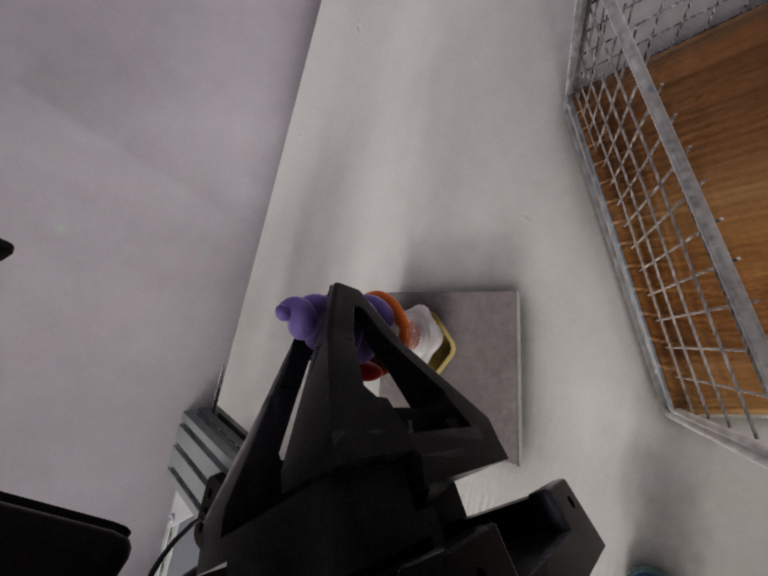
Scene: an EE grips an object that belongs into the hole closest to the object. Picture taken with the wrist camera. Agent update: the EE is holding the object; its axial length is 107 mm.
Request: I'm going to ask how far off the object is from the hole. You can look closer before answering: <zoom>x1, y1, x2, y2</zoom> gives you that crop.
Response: <zoom>250, 200, 540, 490</zoom>
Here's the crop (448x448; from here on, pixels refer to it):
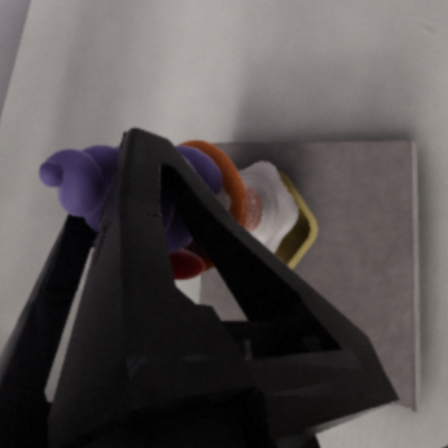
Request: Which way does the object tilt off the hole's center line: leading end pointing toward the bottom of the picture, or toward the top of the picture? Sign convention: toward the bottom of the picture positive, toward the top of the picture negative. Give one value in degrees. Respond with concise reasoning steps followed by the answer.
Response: Leading end at (256,209)
50 mm back along its center line: (177,207)
If it were straight, that would be at (196,209)
The difference has a component of 3.1 px toward the top of the picture
At about 2.87 px/mm, that's 3.1 / 2.87 = 1.1 mm
Its rear end leans asin(1.1 / 50) = 1° that way, so its leading end points toward the bottom of the picture
=> 1
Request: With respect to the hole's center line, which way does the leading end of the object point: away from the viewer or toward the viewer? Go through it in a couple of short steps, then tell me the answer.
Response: If it were straight, the object would be seen about 24° from end-on
It's seen about 34° from end-on
Its rear end leans 34 - 24 = 10° away from the viewer, so its leading end points toward the viewer
=> Toward
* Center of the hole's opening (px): (263,224)
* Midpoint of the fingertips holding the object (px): (119,173)
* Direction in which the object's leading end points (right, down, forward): [0.66, 0.15, 0.74]
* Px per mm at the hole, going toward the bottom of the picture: 2.2
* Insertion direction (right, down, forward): [0.52, 0.16, 0.84]
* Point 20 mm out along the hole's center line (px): (244,225)
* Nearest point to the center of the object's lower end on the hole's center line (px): (256,224)
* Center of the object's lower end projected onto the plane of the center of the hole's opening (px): (262,209)
